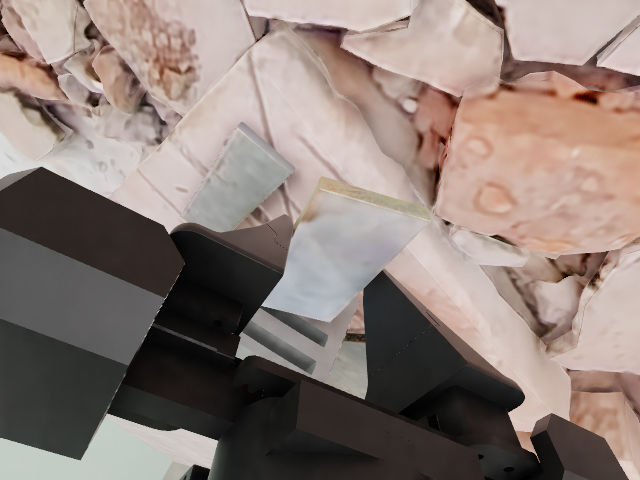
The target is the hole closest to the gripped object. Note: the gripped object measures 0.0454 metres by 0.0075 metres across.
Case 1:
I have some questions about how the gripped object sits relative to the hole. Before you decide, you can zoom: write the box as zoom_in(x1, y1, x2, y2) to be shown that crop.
zoom_in(180, 110, 460, 390)
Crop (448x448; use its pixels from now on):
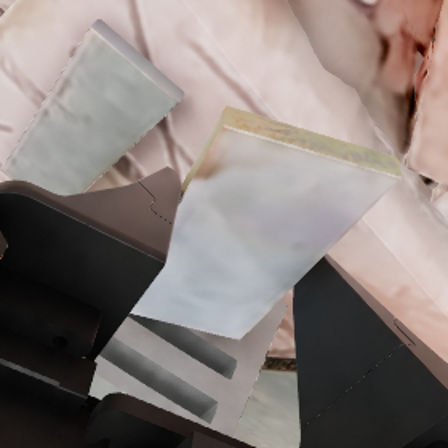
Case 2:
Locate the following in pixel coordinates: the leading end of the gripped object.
(181,317)
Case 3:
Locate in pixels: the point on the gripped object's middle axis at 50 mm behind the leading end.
(233,248)
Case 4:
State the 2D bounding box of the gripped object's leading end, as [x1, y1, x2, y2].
[116, 292, 241, 340]
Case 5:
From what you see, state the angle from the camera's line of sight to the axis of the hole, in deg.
29°
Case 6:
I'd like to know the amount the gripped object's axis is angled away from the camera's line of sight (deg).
29°
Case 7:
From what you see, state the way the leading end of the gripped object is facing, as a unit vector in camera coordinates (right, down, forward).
[-0.35, 0.54, 0.77]
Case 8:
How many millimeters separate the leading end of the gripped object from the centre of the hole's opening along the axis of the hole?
11.9 mm
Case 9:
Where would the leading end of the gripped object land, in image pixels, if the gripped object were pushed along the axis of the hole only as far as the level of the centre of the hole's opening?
(171,330)
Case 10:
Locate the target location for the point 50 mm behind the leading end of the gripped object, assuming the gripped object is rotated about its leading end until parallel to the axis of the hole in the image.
(236,245)
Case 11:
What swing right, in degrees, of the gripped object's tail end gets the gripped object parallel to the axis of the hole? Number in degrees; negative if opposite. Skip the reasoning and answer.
+1
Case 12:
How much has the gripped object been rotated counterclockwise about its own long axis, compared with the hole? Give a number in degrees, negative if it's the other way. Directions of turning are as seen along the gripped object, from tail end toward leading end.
+20
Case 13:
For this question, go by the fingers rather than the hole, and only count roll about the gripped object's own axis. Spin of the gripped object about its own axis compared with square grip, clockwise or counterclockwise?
counterclockwise
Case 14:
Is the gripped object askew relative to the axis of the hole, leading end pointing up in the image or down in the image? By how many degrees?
up, 2°
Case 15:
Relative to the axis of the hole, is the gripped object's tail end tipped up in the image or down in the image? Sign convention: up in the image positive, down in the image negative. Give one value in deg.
-2
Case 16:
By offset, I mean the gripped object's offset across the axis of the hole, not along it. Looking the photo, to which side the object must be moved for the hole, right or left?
Right
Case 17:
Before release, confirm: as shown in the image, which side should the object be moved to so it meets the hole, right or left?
Right
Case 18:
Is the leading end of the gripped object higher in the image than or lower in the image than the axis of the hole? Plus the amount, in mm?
higher, 2.2 mm
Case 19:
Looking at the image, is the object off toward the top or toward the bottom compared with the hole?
It's off toward the top of the image.
